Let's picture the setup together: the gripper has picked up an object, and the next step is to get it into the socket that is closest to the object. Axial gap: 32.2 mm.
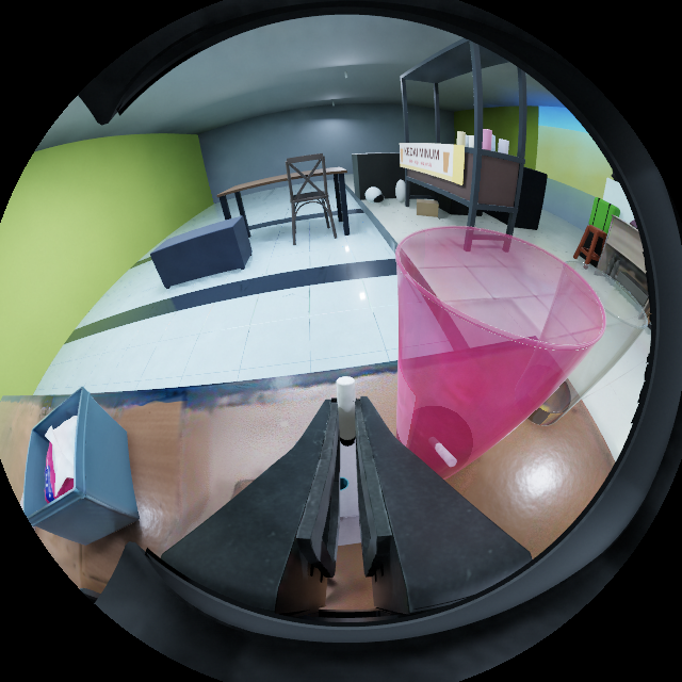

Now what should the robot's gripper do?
Move the object 4 mm left and 6 mm farther from the camera. Then slide it straight in.

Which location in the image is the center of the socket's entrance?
(339, 483)

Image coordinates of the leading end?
(347, 444)

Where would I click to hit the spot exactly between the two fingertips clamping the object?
(346, 409)

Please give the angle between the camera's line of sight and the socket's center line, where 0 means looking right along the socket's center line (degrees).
41°

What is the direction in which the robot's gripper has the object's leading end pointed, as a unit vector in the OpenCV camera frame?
[0.04, 0.95, 0.30]

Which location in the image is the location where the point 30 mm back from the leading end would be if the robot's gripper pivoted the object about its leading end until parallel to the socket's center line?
(345, 379)

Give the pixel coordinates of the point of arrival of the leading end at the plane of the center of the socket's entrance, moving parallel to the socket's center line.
(348, 492)

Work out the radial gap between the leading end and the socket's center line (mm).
8 mm
